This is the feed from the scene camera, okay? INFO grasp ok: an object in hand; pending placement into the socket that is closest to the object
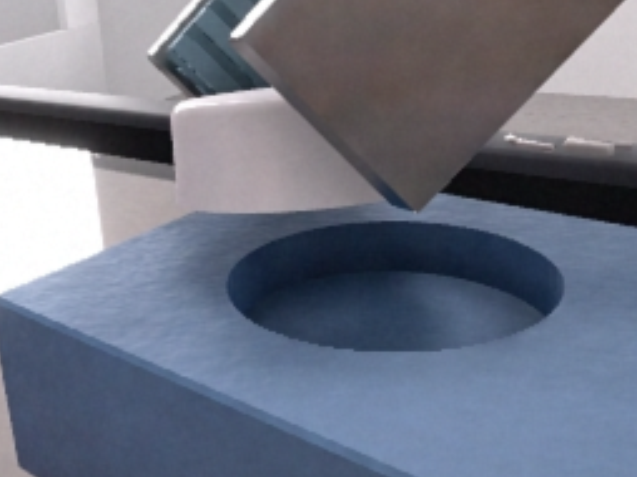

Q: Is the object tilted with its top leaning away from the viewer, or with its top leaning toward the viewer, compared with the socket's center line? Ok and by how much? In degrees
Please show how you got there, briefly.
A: Leading end at (307, 188)
10 mm back along its center line: (300, 101)
If it were straight, that would be at (303, 103)
The difference has a component of 3.7 px away from the viewer
At about 2.1 px/mm, that's 3.7 / 2.1 = 1.8 mm
Its top leans asin(1.8 / 10) = 10° that way, so its leading end points toward the viewer
Answer: Away, 10 deg

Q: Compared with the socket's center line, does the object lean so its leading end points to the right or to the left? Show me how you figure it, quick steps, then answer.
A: Leading end at (307, 188)
10 mm back along its center line: (300, 101)
If it were straight, that would be at (303, 103)
The difference has a component of 3.7 px to the left
At about 9.09 px/mm, that's 3.7 / 9.09 = 0.4 mm
Its top leans asin(0.4 / 10) = 2° that way, so its leading end points to the right
Answer: Right

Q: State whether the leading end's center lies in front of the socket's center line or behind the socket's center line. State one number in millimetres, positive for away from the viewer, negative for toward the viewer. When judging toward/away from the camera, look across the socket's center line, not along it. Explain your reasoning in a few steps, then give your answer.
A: Leading end at (307, 188), socket at (386, 276)
Gap along the axis ≈ 7.9 mm
Pushed straight in, it lands at (309, 251)
Its miss has a component of 26.5 px away from the viewer
Scale that way ≈ 3.41 px/mm
Offset = 26.5 / 3.41 = 7.8 mm
Answer: 7.8
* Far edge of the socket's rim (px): (380, 221)
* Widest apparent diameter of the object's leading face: 270 px
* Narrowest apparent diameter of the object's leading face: 38 px
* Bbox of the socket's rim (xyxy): [226, 221, 563, 352]
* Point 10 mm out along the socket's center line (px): (386, 189)
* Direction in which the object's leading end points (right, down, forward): [0.12, 0.97, 0.20]
